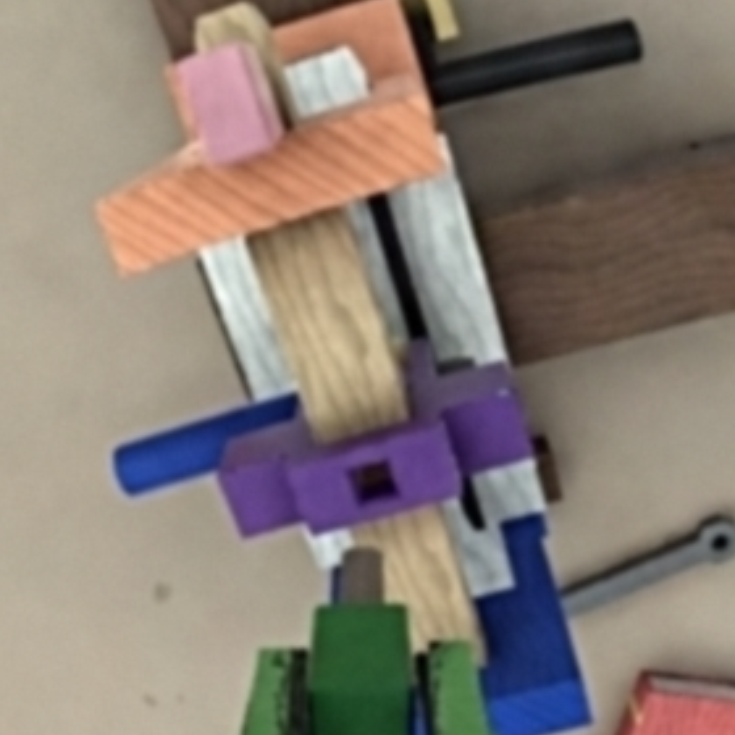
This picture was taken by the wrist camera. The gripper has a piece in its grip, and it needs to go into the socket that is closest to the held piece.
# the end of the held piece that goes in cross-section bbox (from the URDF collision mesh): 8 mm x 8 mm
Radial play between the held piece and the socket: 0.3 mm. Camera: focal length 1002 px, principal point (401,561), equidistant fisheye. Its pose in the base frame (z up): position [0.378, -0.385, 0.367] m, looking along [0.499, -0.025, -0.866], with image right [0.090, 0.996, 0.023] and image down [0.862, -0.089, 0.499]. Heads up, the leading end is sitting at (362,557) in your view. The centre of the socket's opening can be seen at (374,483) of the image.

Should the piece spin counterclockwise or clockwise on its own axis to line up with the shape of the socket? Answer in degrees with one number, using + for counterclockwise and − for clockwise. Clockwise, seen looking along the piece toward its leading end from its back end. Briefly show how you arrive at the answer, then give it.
Across its leading end, its midline runs from (347,557) to (378,556)
Matched to the socket, that would run from (348,561) to (377,553)
So it's rolled about 16° clockwise
So: 16
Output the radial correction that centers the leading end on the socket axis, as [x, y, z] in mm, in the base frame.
[0.3, 2.1, 0.0]
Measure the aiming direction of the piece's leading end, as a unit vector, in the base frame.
[0.00, -0.01, -1.00]
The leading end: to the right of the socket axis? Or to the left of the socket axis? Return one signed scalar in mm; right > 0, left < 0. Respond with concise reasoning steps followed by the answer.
Leading end at (362,557), socket at (374,483)
Gap along the axis ≈ 33.4 mm
Pushed straight in, it lands at (364,482)
Its miss has a component of 9.5 px left
Scale that way ≈ 4.51 px/mm
Offset = 9.5 / 4.51 = 2.1 mm
So: -2.1
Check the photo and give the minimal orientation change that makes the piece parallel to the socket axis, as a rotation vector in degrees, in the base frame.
[0, 0, 0]
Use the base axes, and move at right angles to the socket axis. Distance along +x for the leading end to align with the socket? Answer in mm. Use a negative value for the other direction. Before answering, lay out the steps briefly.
Move right ≈ 2.1 mm, along [0.12, 0.99, 0.00]
Move to the far side ≈ 0.0 mm, along [0.99, -0.12, 0.00]
x: 2.1 × 0.12 + 0.0 × 0.99 = 0.3 mm
So: 0.3
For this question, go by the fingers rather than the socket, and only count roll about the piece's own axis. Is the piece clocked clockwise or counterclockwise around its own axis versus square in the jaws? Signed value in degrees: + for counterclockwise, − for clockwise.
1
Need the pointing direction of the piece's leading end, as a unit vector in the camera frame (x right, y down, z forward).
[-0.03, -0.50, 0.87]
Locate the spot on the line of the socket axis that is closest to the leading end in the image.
(373,557)
